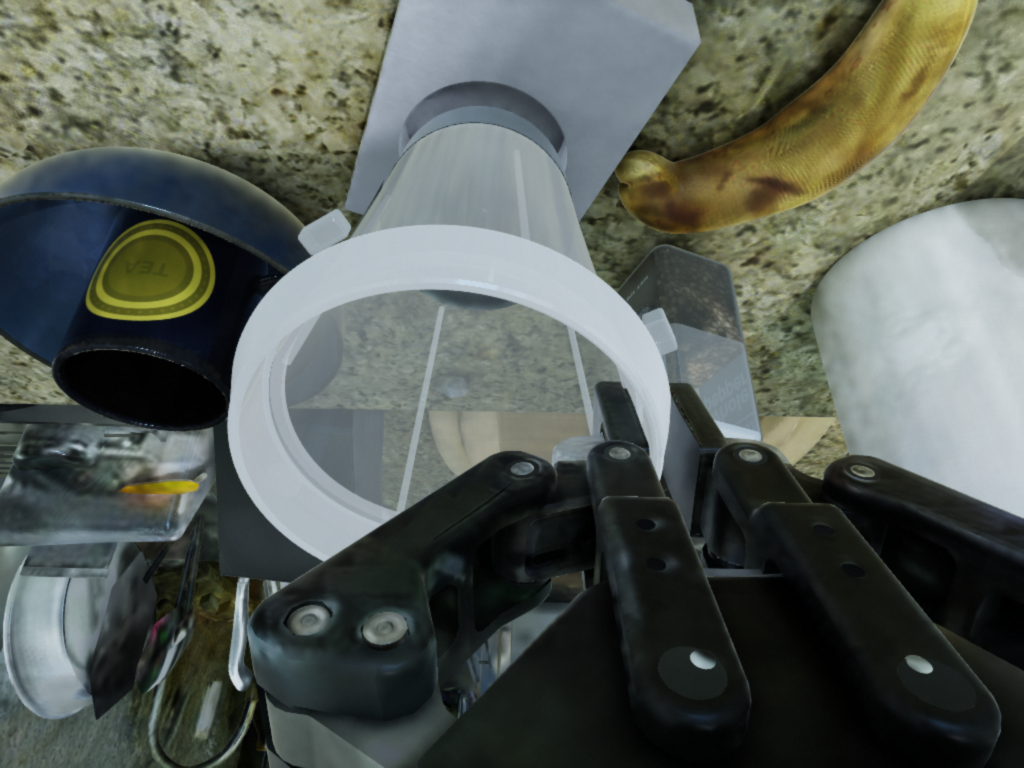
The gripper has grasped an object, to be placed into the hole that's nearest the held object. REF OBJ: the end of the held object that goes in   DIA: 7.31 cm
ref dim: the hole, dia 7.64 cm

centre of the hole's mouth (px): (483, 158)
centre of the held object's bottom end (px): (481, 193)
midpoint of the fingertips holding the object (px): (640, 418)
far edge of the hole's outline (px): (478, 220)
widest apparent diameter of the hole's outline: 169 px
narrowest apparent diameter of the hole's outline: 139 px
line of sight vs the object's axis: 22.4°
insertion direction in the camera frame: [0.03, -0.84, 0.54]
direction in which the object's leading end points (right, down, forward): [0.01, -0.62, 0.79]
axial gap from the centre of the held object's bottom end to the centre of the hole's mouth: 35.0 mm
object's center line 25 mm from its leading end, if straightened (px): (477, 237)
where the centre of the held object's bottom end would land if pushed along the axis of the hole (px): (485, 139)
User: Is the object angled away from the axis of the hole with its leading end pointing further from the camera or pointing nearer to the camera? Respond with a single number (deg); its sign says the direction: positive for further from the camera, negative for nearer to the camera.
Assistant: +18.9
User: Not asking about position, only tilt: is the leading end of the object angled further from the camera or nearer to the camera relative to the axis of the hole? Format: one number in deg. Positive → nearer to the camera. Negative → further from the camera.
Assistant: -18.9
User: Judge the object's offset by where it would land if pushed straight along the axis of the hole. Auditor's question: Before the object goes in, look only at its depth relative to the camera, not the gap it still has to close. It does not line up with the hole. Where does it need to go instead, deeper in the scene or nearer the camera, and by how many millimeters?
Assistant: Deeper in the scene, 10.2 mm
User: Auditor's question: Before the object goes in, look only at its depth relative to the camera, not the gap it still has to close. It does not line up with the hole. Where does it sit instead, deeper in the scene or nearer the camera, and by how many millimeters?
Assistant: Nearer the camera, 10.2 mm
